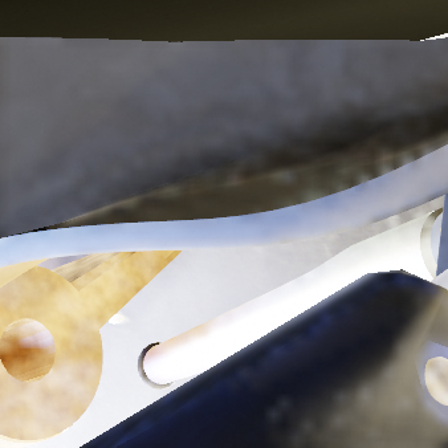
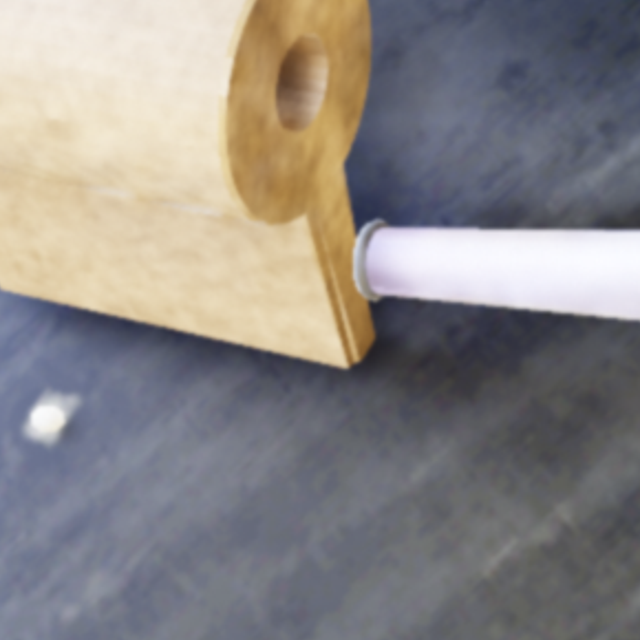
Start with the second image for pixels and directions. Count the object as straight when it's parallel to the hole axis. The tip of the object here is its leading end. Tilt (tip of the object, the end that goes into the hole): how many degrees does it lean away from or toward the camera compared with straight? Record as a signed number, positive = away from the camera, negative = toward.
2°
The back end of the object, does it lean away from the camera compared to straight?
No
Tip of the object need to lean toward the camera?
Yes
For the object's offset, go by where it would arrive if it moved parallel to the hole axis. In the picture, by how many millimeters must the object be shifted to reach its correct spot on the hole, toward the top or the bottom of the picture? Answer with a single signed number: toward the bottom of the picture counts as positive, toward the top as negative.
-12.3 mm
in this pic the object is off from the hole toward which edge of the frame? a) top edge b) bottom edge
b
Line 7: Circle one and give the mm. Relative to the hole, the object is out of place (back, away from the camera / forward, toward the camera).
Forward, toward the camera, 1.6 mm
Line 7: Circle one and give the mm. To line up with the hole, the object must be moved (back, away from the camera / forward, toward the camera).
Back, away from the camera, 1.6 mm
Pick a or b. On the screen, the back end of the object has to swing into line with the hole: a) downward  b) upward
a
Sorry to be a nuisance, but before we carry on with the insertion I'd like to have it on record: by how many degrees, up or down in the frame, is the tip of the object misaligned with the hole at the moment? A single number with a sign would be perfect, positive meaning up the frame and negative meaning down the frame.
-7°
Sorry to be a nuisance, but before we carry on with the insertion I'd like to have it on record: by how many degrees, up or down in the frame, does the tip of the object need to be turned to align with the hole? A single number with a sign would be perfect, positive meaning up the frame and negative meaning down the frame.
+7°
